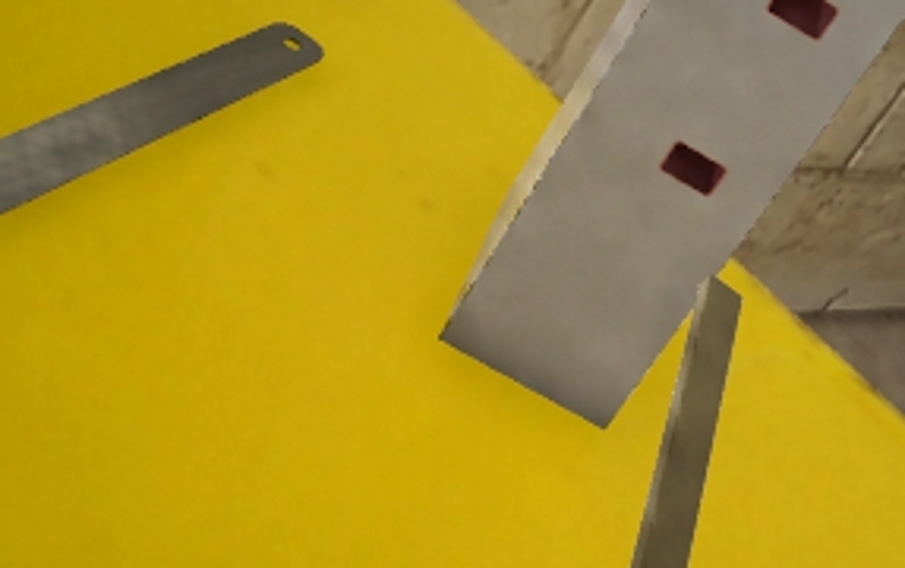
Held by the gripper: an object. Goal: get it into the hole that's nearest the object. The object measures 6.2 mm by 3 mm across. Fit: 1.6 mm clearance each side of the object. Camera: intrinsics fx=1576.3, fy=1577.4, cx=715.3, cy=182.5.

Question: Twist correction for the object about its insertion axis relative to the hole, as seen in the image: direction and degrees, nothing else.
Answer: counterclockwise 9°

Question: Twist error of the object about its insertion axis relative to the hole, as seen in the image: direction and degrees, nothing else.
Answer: clockwise 9°

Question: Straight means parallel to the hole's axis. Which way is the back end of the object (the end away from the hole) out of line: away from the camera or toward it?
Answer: Away from the camera

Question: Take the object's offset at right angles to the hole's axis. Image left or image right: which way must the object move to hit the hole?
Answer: Image left

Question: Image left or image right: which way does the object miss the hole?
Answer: Image right
